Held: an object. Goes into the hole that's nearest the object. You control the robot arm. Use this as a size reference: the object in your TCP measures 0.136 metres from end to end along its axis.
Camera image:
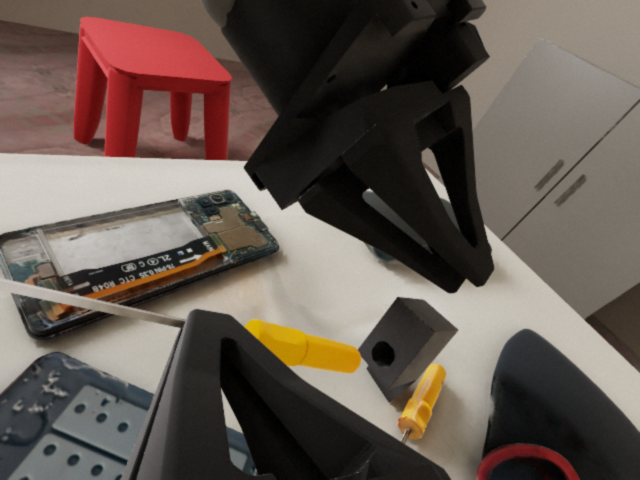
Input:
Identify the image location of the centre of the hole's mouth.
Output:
(382, 354)
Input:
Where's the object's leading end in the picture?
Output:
(353, 360)
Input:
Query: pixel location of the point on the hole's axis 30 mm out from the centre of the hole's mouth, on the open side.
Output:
(348, 360)
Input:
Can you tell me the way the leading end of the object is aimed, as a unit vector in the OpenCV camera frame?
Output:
[0.74, 0.35, 0.57]
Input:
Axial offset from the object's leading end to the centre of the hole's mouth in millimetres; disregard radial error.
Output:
30.7 mm
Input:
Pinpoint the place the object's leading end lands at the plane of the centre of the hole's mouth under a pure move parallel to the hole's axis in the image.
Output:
(388, 354)
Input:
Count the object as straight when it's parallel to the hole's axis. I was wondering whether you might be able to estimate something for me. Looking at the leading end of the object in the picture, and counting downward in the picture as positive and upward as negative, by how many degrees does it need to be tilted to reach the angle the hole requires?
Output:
-14.0°
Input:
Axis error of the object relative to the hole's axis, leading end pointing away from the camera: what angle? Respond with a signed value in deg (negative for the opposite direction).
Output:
-8.1
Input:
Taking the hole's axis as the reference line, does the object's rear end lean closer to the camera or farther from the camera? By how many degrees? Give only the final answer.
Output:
8.1° farther
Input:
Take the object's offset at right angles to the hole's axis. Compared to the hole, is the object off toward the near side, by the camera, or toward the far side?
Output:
Toward the near side, 2.8 mm.
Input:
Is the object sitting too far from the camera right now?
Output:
No
